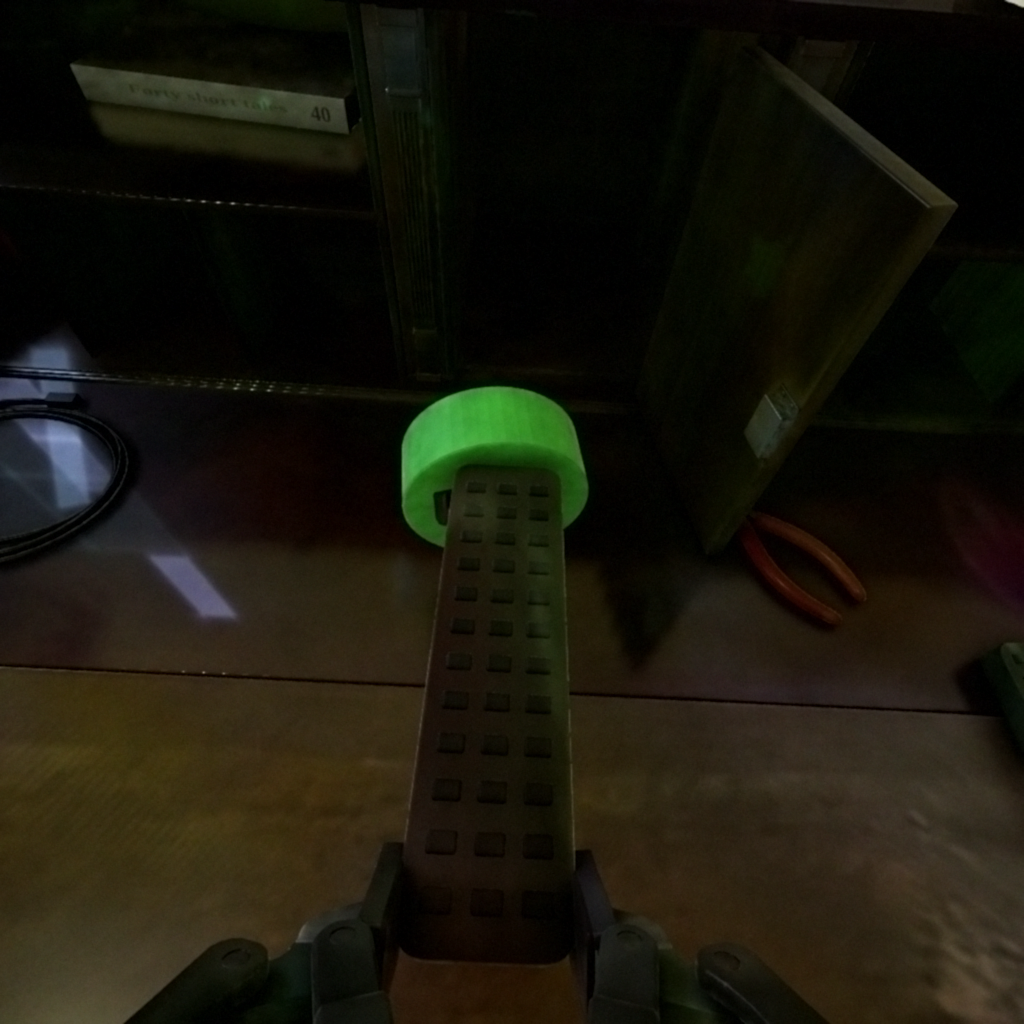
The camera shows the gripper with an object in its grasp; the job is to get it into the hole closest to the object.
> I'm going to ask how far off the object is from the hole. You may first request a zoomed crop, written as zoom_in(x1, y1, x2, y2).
zoom_in(270, 370, 860, 960)
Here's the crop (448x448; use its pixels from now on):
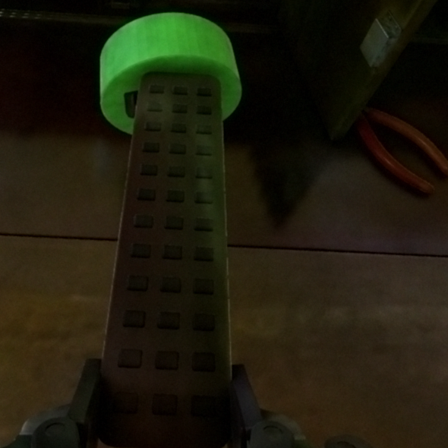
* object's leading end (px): (180, 83)
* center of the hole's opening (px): (172, 102)
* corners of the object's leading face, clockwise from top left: (146, 69), (215, 73), (211, 95), (147, 91)
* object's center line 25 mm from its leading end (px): (178, 115)
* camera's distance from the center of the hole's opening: 27.8 cm
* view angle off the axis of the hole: 55°
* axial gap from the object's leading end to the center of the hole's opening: 4.7 mm
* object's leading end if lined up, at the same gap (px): (172, 108)
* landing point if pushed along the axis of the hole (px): (179, 76)

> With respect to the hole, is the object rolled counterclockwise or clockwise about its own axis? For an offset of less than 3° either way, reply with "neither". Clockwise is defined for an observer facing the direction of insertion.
neither

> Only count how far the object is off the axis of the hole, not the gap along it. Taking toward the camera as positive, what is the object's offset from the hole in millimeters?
25.6 mm

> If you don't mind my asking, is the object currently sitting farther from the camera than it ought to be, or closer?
closer

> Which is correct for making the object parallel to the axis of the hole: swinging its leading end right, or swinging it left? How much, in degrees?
8° left

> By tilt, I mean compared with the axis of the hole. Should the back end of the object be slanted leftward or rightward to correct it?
It should be slanted rightward.

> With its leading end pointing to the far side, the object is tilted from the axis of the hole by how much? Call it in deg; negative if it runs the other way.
7

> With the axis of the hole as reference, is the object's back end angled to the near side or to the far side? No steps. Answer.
near side

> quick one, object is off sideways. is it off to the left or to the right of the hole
to the right

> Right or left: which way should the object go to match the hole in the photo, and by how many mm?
Left, 6.6 mm
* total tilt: 10°
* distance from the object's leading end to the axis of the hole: 26.4 mm
